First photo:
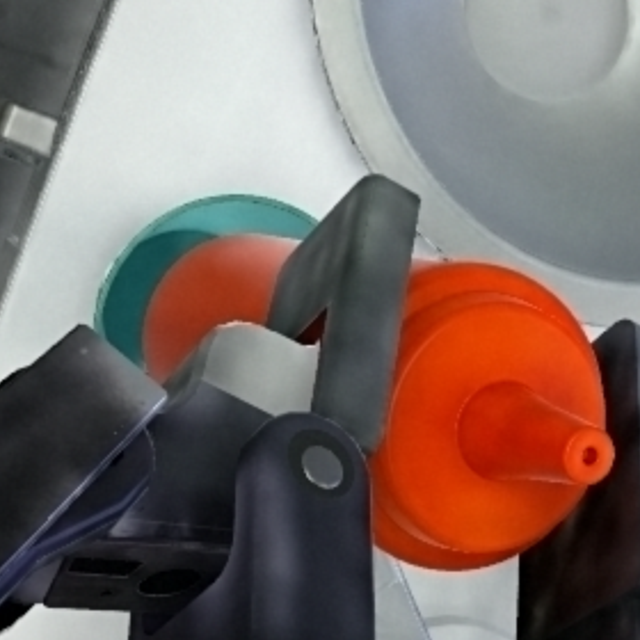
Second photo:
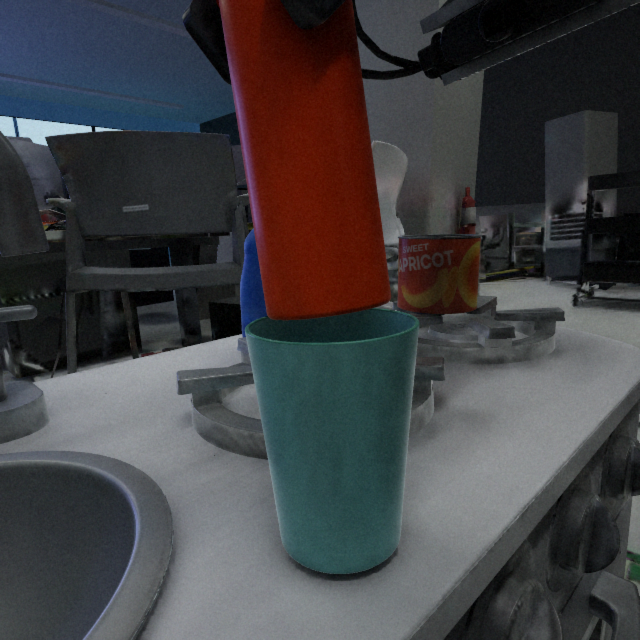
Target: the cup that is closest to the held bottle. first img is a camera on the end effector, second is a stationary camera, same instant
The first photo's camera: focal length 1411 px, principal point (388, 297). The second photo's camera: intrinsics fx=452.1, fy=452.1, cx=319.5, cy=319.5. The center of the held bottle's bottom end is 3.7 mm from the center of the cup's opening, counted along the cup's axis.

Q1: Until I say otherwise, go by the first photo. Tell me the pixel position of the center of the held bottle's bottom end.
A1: (243, 337)
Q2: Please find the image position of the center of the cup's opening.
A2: (237, 337)
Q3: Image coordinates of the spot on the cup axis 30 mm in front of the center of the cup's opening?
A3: (273, 354)
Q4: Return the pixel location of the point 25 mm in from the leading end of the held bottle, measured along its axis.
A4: (292, 354)
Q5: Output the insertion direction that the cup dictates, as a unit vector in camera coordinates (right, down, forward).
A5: [-0.28, -0.06, 0.96]
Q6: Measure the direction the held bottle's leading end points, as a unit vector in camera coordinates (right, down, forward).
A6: [-0.39, -0.08, 0.92]
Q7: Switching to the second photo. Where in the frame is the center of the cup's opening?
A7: (331, 322)
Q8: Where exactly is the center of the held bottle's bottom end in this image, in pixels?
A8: (329, 309)
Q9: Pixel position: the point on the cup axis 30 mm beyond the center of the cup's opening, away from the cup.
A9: (327, 213)
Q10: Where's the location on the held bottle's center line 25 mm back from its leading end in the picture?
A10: (316, 219)
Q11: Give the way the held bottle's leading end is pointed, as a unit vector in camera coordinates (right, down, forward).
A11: [0.14, 0.98, 0.13]
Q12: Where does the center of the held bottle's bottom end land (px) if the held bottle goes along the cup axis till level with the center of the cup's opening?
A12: (330, 322)
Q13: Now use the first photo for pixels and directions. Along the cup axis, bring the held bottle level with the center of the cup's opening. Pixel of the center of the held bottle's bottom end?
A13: (239, 335)
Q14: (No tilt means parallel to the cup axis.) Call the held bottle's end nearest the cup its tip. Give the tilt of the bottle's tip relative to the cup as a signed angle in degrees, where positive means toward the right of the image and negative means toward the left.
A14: -7°
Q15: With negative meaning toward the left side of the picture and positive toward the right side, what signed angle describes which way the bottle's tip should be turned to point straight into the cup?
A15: +7°
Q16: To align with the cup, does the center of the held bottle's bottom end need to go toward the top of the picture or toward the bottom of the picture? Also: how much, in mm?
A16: 0.4 mm down
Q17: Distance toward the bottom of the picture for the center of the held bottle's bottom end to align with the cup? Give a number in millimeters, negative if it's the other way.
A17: 0.4
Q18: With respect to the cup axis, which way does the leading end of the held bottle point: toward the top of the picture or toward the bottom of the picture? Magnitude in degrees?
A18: 1 deg up
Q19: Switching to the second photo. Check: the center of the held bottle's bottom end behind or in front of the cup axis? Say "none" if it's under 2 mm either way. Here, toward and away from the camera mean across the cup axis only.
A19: none
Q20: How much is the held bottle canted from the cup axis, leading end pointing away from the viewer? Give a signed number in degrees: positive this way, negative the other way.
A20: -4
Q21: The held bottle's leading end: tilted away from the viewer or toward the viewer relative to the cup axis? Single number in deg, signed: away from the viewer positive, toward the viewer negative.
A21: -4
